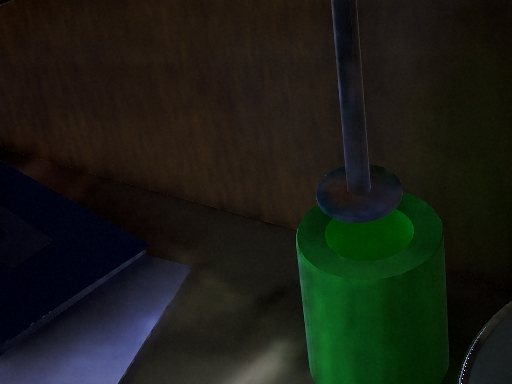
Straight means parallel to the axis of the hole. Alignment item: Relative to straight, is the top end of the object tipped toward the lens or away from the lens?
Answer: The top end is tipped 2° toward the lens.
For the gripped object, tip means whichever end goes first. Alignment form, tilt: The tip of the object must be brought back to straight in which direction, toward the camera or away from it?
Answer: The tip must be brought back 2° toward the camera.
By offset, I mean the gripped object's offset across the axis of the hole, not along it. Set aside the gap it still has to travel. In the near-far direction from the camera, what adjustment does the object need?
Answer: Move it farther from the camera.
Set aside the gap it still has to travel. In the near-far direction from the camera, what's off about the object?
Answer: It's too near the camera.
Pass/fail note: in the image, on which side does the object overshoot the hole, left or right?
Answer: Left
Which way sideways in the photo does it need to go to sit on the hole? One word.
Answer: right
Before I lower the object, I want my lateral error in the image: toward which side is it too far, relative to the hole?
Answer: The left.
